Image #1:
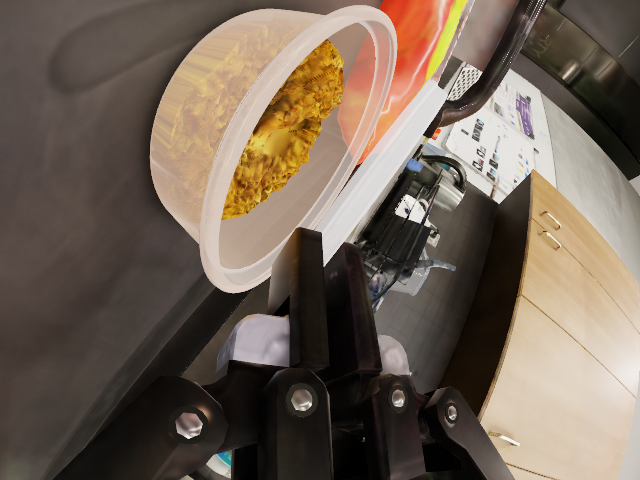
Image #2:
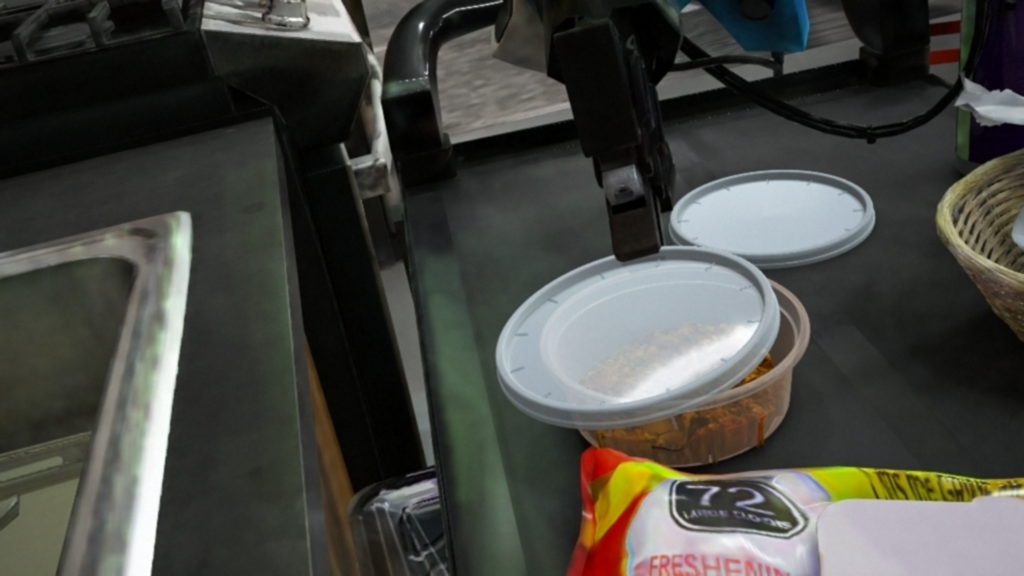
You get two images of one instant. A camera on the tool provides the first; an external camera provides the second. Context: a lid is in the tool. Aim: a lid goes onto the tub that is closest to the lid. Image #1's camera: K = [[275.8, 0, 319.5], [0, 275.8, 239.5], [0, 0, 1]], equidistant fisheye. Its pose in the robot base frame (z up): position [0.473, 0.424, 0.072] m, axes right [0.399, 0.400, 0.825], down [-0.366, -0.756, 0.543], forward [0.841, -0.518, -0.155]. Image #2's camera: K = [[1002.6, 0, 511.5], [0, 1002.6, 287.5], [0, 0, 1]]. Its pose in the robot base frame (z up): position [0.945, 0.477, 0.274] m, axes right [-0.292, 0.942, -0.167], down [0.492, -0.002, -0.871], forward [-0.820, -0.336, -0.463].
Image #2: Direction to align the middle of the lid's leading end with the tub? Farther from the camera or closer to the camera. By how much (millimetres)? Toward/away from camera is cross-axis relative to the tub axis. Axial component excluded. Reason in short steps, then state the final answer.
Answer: Image #2: leading end at (634, 335), tub at (670, 325)
Image #1: leading end at (357, 188), tub at (325, 164)
Let g be the gap along the axis, d the offset away from image #2's camera, and s the offset to the right in image #2
s ≈ -15.7 mm
In image #2 it looks -2.4 mm out along the axis: 0.86 g + 0.51 d + 0.01 s = -2.4
In image #1 it looks 18.1 mm out along the axis: 0.96 g - 0.24 d - 0.14 s = 18.1
Solving: g = 10.9 mm, d = -22.7 mm
Answer: Farther, 22.7 mm

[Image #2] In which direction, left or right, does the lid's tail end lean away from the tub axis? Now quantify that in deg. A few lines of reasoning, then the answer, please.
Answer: Leading end at (634, 335)
10 mm back along its center line: (628, 315)
If it were straight, that would be at (631, 314)
The difference has a component of 3.1 px left
At about 2.43 px/mm, that's 3.1 / 2.43 = 1.3 mm
Its tail end leans asin(1.3 / 10) = 7° that way, so its leading end points right
Answer: Left, 7°

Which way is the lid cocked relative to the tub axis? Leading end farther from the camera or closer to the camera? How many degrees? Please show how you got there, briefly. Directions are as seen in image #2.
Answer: If it were straight, the lid would be seen about 59° from end-on
It's seen about 57° from end-on
Its tail end leans 59 - 57 = 2° closer to the camera, so its leading end points farther from the camera
Answer: Farther, 2°
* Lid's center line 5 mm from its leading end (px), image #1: (365, 194)
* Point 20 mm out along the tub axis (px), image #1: (371, 191)
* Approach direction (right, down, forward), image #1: [-0.83, -0.54, 0.15]
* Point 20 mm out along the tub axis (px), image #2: (665, 286)
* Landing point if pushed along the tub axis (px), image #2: (637, 357)
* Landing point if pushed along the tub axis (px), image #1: (337, 176)
